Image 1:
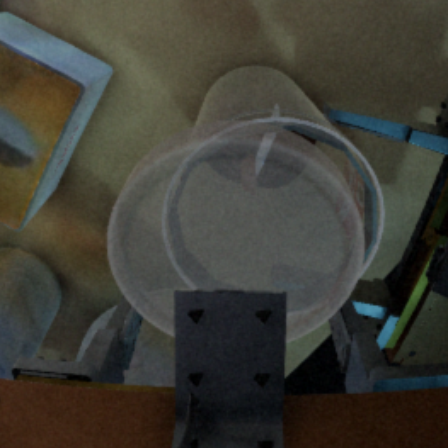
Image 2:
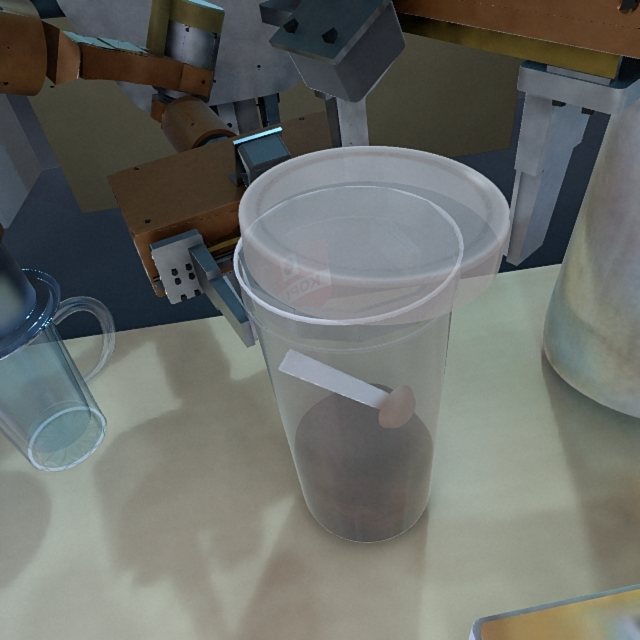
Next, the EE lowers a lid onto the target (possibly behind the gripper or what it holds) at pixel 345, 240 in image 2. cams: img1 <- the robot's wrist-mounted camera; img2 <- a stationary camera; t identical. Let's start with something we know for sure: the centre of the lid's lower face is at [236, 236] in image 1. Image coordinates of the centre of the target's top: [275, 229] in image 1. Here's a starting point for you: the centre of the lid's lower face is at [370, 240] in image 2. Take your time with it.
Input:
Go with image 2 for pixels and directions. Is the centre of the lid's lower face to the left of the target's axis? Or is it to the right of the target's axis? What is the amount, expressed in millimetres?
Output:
9.9 mm right
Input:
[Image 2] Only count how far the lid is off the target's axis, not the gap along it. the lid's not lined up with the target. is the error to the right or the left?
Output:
to the right
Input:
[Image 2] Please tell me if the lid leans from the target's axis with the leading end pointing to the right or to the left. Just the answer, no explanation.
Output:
Left
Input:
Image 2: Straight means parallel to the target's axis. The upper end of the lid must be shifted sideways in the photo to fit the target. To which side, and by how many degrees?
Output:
Left, 4.7°
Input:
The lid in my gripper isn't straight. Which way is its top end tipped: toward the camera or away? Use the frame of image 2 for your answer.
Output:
Away from the camera.
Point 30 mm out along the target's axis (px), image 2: [339, 174]
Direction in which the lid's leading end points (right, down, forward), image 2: [0.02, 0.75, 0.66]
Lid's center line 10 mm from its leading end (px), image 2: [371, 217]
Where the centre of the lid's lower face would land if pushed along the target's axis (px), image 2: [371, 257]
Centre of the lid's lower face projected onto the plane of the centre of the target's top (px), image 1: [236, 226]
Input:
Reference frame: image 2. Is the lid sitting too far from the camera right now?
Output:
No
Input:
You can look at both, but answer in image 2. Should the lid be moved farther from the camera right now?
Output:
Yes
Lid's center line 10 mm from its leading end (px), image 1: [235, 250]
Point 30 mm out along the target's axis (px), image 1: [282, 267]
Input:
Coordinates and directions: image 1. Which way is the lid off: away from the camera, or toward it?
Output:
toward
